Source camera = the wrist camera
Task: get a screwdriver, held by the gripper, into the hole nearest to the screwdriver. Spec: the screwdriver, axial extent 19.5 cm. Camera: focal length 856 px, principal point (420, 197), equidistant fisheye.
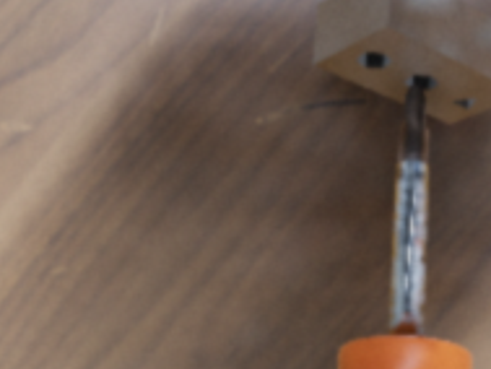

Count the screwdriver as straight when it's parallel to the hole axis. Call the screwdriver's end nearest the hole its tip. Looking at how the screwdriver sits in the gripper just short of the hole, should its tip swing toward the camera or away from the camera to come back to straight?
Its tip should swing 3.9° toward the camera.
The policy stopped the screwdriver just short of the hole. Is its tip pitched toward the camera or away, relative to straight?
Its tip is pitched away from the camera.
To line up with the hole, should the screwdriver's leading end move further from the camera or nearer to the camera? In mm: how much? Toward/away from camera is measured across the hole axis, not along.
nearer, 2 mm
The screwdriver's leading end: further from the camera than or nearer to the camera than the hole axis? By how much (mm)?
further, 2 mm
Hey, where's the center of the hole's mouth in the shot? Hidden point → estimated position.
(421, 82)
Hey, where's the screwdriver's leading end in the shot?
(416, 85)
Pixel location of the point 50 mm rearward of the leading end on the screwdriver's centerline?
(409, 259)
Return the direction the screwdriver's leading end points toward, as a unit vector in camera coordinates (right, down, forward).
[0.03, -0.92, 0.39]
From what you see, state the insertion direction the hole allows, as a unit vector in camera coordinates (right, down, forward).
[0.03, -0.94, 0.33]
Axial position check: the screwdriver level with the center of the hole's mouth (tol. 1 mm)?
yes
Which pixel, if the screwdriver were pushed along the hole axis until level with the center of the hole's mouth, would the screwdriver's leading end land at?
(416, 85)
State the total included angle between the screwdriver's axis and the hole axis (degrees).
3.9°
